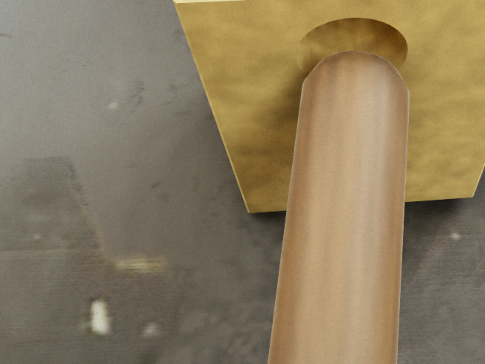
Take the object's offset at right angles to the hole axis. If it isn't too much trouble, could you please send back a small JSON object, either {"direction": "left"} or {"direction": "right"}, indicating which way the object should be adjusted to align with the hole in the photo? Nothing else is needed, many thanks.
{"direction": "left"}
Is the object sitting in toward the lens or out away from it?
out
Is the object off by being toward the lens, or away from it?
Away from the lens, 4.2 mm.
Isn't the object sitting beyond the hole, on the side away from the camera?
Yes
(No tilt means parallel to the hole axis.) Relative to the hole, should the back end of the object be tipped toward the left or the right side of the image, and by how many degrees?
Toward the right side, 8 degrees
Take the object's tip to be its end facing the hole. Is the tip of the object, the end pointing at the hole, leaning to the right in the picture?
Yes
